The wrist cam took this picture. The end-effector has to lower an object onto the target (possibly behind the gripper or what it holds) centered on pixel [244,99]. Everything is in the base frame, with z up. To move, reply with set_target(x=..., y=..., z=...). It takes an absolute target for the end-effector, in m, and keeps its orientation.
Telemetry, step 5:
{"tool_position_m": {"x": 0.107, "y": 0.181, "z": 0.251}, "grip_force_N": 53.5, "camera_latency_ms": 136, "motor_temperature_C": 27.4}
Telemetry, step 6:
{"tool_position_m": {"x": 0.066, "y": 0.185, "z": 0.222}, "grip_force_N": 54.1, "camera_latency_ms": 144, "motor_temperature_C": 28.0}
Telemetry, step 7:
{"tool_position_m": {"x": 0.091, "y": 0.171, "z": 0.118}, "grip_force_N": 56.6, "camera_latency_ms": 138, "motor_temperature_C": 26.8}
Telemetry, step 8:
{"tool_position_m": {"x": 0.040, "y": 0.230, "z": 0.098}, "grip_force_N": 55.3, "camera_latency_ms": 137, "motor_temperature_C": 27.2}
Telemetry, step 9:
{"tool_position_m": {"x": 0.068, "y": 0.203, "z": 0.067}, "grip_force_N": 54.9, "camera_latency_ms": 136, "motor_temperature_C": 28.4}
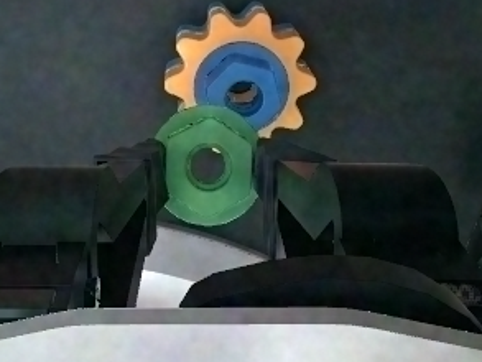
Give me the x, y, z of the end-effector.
{"x": 0.068, "y": 0.203, "z": 0.067}

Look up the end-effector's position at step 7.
{"x": 0.091, "y": 0.171, "z": 0.118}
